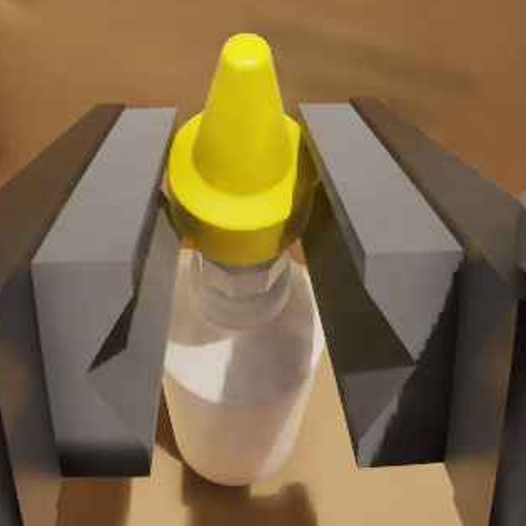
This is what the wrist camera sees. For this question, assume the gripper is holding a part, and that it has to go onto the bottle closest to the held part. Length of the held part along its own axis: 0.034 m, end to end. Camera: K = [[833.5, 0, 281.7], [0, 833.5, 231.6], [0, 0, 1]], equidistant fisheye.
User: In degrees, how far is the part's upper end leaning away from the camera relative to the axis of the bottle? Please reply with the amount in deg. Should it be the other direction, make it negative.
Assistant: 0

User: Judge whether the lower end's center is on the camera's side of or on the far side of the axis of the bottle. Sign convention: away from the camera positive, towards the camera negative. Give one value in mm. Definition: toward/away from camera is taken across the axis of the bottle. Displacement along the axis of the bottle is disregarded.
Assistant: -4.4

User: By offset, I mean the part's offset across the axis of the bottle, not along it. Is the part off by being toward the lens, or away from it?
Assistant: Toward the lens, 4.4 mm.
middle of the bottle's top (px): (242, 234)
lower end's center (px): (240, 203)
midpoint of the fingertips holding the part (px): (238, 172)
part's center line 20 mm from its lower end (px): (243, 122)
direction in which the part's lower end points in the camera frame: [-0.06, 0.47, 0.88]
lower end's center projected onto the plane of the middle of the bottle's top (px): (239, 258)
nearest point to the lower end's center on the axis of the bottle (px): (244, 177)
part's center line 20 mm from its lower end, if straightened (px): (243, 121)
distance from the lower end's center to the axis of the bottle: 4.4 mm
